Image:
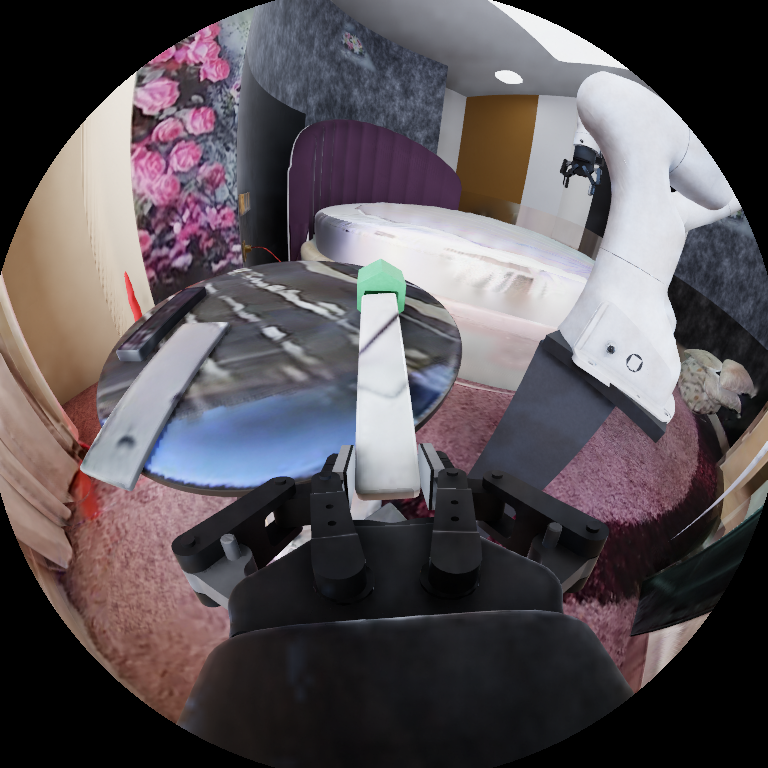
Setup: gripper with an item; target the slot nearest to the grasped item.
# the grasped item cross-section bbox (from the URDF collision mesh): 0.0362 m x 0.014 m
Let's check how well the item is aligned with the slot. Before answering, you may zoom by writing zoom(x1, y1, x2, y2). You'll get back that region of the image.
zoom(310, 270, 430, 390)
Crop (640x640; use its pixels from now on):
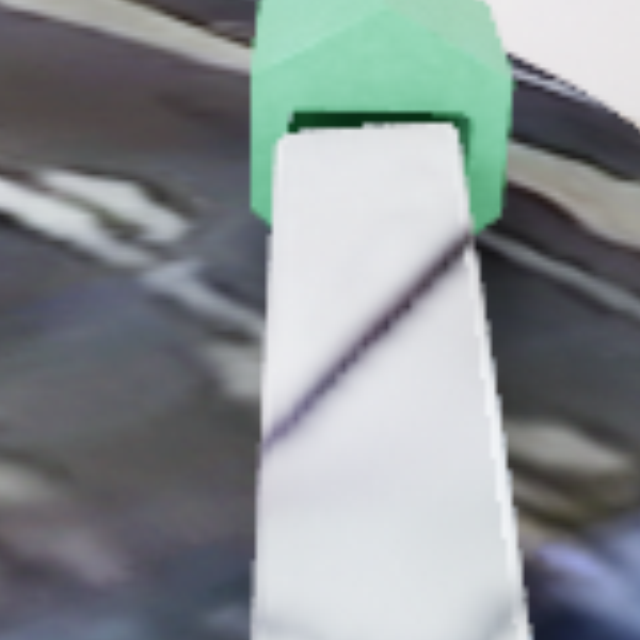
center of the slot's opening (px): [379, 145]
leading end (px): [368, 152]
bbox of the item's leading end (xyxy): [281, 120, 454, 184]
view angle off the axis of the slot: 23°
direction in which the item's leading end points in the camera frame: [-0.04, -0.73, 0.68]
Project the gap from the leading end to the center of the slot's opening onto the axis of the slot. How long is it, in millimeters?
Unclear from this far: roughly 0 to 29 mm. A closer look would help.
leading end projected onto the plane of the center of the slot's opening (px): [367, 145]
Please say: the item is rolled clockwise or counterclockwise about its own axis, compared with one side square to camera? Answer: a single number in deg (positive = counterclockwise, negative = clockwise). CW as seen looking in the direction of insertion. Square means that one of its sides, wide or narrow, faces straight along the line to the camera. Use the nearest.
1
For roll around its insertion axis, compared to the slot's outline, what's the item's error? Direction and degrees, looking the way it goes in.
Counterclockwise 6°
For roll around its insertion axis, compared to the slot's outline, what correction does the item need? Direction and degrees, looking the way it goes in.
Clockwise 6°
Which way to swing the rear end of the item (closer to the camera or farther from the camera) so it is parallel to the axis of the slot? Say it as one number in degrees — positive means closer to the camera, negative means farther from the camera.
5
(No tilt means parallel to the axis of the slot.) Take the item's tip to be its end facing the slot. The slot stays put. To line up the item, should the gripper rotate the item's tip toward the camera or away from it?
Rotate the tip 5° away from the camera.
